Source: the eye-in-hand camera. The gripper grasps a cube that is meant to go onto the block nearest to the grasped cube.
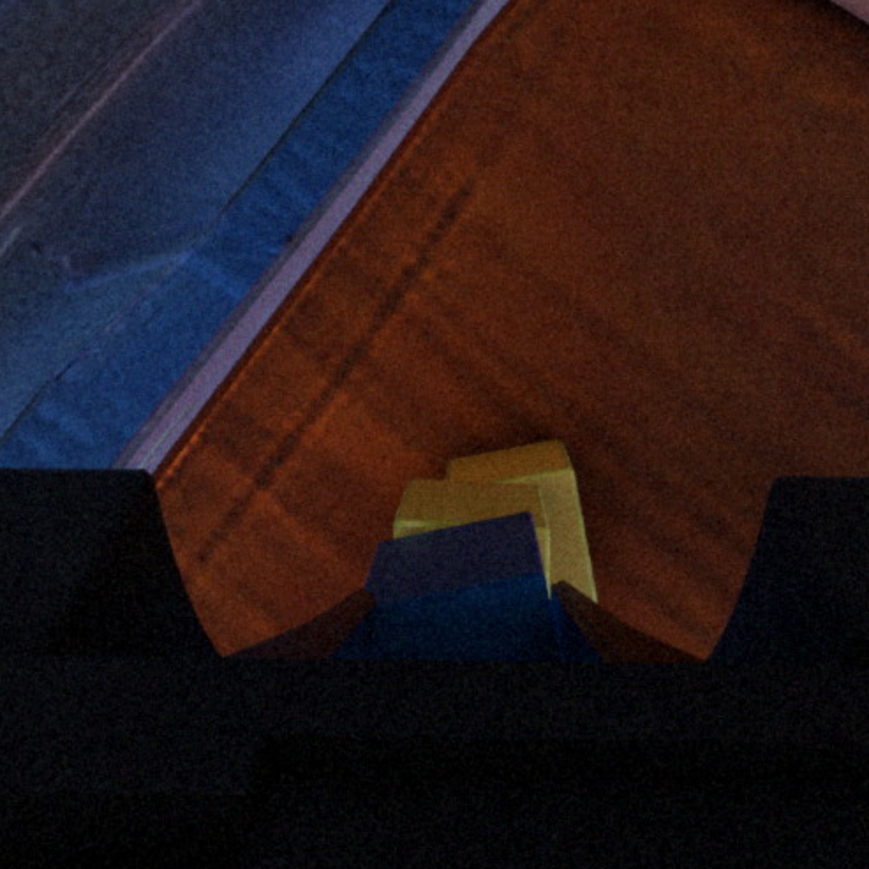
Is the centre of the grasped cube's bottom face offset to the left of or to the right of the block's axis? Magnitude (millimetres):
0 mm
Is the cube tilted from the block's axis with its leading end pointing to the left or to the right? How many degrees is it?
1 deg left
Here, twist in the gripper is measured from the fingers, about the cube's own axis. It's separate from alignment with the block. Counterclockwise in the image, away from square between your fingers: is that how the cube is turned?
Yes
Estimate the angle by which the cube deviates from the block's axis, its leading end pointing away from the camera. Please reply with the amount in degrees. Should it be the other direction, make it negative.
-1
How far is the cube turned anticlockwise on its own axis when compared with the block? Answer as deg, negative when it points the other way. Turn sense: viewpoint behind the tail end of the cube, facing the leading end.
11
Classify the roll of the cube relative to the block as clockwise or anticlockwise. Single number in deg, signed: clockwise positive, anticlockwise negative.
-11
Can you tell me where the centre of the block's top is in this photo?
(470, 619)
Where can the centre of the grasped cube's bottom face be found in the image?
(468, 616)
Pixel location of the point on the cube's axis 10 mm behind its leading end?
(468, 643)
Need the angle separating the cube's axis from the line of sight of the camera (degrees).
21
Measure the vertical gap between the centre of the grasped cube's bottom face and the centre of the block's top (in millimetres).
1
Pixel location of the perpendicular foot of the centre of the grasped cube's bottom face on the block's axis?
(470, 620)
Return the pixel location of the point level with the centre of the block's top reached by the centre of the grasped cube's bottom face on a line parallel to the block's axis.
(468, 615)
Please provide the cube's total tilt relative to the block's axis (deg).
1
